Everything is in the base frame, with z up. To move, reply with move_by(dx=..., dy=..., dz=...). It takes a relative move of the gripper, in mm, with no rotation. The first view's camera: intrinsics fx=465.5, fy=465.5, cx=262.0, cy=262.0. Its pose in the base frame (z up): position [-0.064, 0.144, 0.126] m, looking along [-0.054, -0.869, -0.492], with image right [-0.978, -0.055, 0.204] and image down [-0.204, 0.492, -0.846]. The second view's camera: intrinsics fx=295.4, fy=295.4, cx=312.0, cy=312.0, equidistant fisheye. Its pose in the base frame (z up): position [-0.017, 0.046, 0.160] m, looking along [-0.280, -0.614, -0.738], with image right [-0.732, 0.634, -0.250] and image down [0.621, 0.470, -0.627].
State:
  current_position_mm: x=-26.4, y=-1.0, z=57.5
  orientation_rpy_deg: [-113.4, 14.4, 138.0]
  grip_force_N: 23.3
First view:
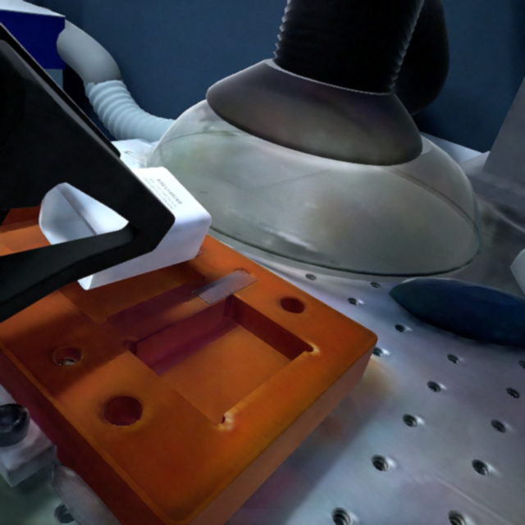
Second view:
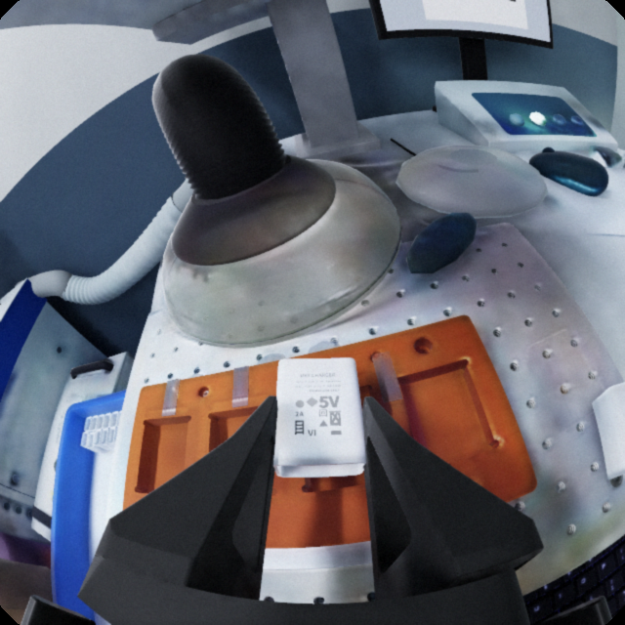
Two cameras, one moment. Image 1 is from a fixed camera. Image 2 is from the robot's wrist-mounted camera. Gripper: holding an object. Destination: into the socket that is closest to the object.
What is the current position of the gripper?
x=-26.4, y=-1.0, z=57.5

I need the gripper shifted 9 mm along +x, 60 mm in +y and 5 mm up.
move_by(dx=9.0, dy=60.0, dz=5.0)

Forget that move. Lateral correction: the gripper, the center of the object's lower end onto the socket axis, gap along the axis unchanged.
move_by(dx=-3.6, dy=8.2, dz=0.0)
